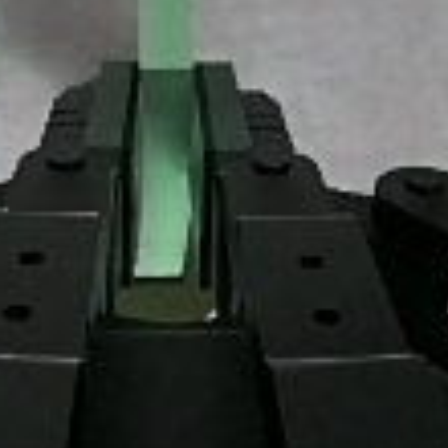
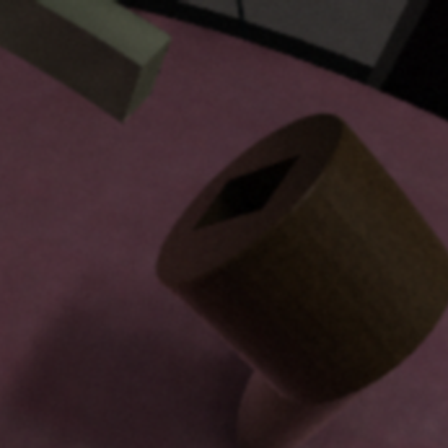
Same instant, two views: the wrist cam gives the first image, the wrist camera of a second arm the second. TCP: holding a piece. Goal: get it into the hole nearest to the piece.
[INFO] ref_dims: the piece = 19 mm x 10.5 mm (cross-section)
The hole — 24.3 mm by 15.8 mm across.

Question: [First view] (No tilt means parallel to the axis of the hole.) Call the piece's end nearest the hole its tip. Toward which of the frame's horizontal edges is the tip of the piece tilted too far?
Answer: Toward the bottom edge
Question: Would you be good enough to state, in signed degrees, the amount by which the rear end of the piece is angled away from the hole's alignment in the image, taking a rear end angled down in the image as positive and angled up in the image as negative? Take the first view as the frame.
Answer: -21°
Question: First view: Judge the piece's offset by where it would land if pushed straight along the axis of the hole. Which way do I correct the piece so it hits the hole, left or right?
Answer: left
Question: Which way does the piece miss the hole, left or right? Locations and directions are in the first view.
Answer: right
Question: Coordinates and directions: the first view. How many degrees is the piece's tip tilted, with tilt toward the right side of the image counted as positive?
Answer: -2°
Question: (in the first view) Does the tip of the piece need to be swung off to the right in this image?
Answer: Yes.
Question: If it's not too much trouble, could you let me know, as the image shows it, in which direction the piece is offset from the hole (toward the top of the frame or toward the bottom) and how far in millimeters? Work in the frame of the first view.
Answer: Toward the bottom of the frame, 2.6 mm
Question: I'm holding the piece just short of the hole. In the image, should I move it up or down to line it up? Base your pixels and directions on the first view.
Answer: up
